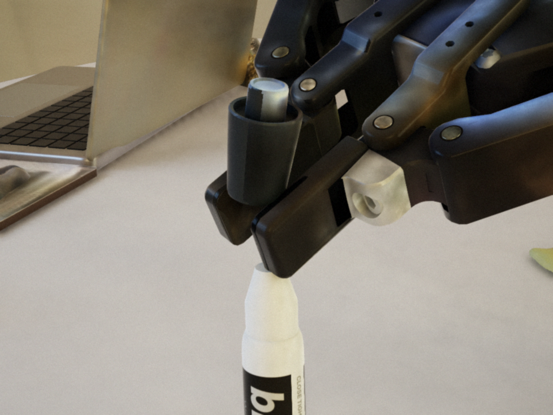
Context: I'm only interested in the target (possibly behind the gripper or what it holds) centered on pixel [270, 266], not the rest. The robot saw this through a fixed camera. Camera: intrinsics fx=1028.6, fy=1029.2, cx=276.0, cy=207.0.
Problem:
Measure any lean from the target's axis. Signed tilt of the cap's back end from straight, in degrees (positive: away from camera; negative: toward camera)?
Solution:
-9°
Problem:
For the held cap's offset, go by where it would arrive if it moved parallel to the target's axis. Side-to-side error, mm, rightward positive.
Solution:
-3.1 mm
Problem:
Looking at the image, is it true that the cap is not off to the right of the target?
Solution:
Yes
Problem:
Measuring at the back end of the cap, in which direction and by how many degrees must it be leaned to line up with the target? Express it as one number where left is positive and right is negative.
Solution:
+8°
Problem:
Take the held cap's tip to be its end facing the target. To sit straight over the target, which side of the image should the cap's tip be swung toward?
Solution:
Right
